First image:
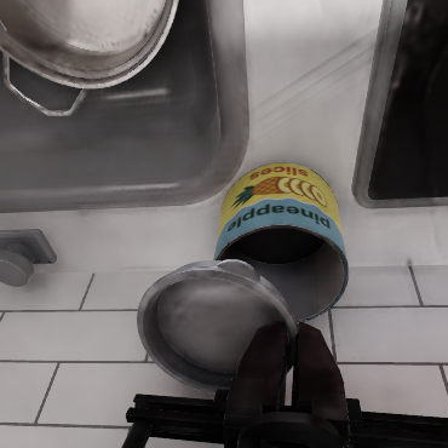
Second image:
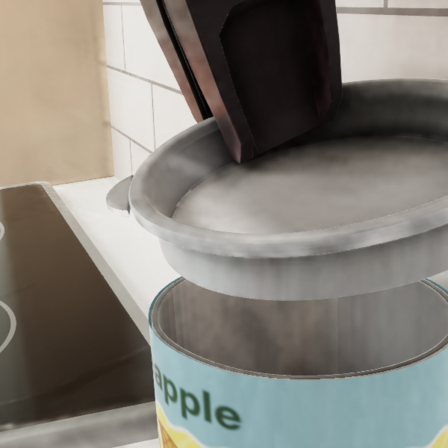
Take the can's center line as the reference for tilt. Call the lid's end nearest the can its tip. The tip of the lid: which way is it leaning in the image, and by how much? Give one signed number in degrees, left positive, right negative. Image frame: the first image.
-6°
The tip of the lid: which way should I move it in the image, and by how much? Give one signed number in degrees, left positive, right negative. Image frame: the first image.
6°
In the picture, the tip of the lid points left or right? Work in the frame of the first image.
right
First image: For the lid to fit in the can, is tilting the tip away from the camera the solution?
No
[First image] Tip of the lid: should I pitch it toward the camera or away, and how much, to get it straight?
Toward, 10°
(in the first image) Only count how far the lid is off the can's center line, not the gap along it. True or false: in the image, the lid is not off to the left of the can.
False
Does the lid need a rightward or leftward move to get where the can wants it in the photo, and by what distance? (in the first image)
Rightward, 23.8 mm
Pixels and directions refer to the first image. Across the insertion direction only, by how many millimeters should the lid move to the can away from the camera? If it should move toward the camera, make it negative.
+3.0 mm
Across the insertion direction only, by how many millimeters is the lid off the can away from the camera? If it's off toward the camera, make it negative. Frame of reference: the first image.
-3.0 mm
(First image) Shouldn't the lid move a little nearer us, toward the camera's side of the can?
No
